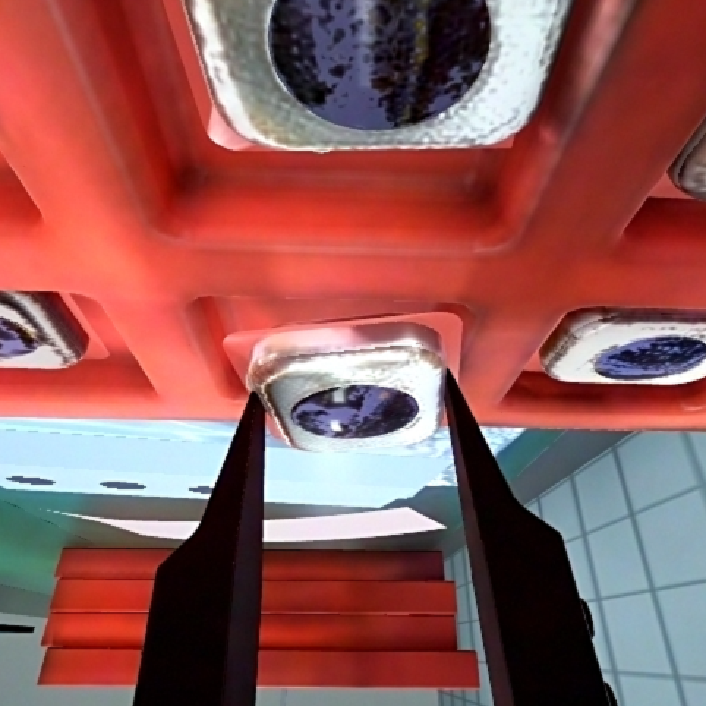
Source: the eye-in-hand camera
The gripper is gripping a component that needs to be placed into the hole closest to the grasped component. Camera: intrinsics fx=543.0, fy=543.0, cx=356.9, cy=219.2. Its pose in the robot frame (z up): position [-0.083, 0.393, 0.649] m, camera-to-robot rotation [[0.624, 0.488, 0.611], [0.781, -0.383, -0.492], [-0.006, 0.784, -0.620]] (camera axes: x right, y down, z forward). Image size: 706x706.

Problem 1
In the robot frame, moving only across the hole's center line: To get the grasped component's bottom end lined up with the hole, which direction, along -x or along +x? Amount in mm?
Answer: +x, 3.8 mm

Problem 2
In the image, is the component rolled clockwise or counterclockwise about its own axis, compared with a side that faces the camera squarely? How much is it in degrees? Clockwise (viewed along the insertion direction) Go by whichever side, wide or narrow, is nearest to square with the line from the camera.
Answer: counterclockwise, 5°

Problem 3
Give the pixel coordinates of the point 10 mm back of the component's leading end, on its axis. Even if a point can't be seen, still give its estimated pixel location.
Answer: (355, 414)

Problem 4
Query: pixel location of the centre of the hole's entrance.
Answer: (331, 362)

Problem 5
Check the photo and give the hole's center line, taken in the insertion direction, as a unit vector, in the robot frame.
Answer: [0.00, 0.00, -1.00]

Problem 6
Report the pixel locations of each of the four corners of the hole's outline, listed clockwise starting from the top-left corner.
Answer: (181, 295), (482, 305), (433, 408), (223, 403)

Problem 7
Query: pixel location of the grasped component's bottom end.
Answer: (353, 369)

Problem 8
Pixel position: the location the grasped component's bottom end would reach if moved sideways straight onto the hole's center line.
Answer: (330, 385)

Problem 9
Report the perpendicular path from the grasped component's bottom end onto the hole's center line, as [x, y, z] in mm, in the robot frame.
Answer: [3.8, -9.7, 0.0]

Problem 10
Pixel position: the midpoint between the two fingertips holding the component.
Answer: (352, 377)

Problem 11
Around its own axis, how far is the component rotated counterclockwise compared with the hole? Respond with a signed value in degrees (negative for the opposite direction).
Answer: 9

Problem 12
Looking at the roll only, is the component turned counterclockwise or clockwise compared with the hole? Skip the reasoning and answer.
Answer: counterclockwise

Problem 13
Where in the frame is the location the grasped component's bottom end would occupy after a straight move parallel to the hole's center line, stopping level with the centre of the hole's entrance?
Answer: (353, 345)

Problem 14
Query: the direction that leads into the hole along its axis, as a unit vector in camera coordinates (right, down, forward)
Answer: [0.01, -0.78, 0.62]

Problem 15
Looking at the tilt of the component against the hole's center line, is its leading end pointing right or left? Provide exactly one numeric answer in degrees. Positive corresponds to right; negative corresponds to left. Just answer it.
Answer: -3

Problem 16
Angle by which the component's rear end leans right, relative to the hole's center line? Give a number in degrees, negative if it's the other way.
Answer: 3

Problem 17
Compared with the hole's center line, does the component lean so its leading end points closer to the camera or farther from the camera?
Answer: farther

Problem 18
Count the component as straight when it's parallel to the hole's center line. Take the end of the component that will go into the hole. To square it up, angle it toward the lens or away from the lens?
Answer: Toward the lens

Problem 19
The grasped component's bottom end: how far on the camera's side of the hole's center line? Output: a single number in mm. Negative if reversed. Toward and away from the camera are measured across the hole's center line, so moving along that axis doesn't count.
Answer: 9.2

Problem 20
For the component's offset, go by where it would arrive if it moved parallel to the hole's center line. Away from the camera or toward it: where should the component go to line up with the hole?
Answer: Away from it

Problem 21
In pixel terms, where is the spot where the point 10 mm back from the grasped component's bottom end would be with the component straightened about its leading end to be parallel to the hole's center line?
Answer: (352, 415)
